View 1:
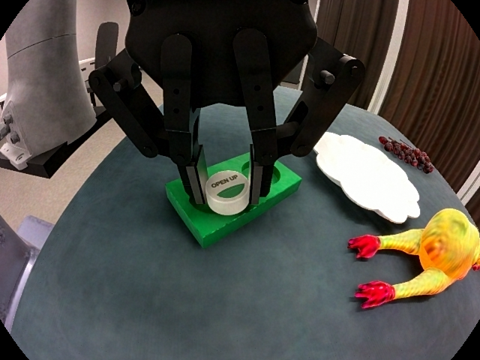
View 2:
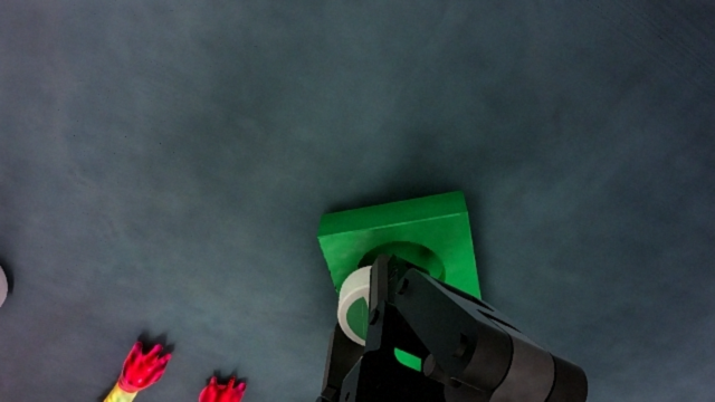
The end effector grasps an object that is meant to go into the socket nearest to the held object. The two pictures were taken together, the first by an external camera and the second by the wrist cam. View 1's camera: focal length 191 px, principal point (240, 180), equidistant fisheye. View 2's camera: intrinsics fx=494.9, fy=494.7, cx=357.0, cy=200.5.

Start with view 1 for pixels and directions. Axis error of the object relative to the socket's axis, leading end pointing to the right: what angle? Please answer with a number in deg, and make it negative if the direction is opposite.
8.1
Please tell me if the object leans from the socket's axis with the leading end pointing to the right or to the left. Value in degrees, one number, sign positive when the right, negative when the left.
8.1
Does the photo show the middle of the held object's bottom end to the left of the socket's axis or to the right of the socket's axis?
right
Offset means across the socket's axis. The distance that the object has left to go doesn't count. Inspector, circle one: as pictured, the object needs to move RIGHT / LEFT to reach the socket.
Left
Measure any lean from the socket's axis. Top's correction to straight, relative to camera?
3.9° away from the camera.
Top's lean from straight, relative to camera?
3.9° toward the camera.
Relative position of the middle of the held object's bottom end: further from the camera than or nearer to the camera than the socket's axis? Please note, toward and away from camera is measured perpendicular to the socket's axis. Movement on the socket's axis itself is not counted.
nearer
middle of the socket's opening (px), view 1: (211, 194)
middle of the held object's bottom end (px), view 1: (228, 197)
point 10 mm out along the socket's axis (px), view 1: (212, 185)
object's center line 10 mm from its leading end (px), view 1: (227, 188)
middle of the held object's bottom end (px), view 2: (377, 297)
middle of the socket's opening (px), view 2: (400, 276)
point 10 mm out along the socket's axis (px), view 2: (401, 293)
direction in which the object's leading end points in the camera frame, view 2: [0.06, -0.41, 0.91]
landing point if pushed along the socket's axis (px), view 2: (377, 292)
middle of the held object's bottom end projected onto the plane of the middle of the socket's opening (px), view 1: (228, 200)
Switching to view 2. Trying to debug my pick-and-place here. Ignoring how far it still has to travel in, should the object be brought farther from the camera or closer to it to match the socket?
Closer
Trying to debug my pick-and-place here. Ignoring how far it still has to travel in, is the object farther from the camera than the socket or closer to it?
Farther
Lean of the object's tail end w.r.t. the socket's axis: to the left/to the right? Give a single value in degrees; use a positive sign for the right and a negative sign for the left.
0.2
